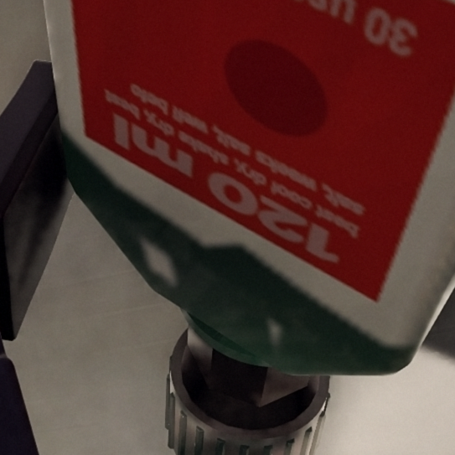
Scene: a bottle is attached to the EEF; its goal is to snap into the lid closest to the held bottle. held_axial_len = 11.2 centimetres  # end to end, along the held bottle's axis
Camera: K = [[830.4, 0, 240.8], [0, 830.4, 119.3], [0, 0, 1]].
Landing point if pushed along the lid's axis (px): [251, 361]
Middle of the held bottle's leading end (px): [254, 342]
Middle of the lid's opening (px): [250, 368]
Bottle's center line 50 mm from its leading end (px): [284, 174]

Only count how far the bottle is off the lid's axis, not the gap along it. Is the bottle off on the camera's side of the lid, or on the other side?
the other side

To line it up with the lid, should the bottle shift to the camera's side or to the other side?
the camera's side

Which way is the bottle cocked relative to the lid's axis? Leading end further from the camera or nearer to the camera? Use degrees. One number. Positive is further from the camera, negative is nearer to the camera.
+10.1

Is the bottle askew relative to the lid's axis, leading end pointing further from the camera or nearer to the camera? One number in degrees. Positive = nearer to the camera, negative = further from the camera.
-10.1
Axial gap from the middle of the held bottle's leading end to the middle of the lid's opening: 0.006 m
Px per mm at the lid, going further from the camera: 4.4
